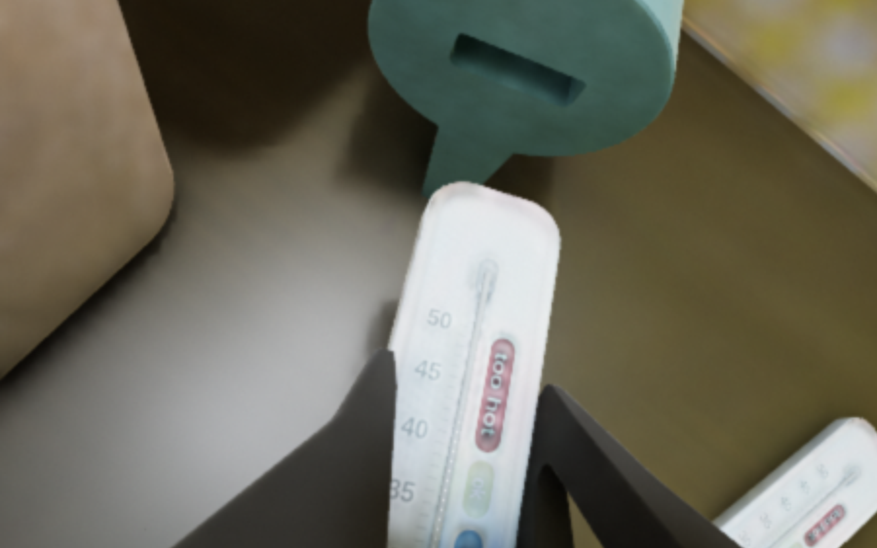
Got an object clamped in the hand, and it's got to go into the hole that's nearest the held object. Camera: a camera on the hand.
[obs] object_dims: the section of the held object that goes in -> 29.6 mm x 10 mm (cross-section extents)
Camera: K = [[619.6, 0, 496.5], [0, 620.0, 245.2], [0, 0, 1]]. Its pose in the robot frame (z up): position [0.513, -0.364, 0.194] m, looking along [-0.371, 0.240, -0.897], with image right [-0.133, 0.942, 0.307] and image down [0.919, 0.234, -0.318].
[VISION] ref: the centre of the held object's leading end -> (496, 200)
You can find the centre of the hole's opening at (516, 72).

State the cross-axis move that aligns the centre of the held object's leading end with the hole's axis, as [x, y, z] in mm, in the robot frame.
[-0.2, -3.3, 4.5]

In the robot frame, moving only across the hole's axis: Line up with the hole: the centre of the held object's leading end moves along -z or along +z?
+z

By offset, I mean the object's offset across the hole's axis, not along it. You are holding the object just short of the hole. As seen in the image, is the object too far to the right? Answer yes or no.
Yes

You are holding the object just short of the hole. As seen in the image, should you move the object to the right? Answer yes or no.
No

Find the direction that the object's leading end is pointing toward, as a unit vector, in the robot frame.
[-1.00, 0.06, -0.05]

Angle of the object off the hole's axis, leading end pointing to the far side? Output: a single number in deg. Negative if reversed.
+2.4

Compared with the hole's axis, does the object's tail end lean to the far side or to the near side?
near side

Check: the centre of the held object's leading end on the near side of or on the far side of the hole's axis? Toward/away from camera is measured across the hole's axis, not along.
far side

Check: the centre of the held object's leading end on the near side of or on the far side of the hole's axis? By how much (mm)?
5 mm to the far side

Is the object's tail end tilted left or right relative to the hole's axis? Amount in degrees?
1.5 degrees right

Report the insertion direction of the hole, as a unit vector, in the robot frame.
[-1.00, 0.08, 0.00]

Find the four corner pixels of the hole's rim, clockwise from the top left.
(459, 31), (588, 83), (567, 109), (446, 63)

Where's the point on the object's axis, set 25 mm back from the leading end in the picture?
(475, 305)

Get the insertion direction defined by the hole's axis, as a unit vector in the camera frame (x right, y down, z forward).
[0.20, -0.90, 0.39]

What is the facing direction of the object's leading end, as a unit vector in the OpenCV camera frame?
[0.17, -0.89, 0.43]

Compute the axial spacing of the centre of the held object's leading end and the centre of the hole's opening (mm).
31

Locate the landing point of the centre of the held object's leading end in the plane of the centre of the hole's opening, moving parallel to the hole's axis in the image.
(522, 88)
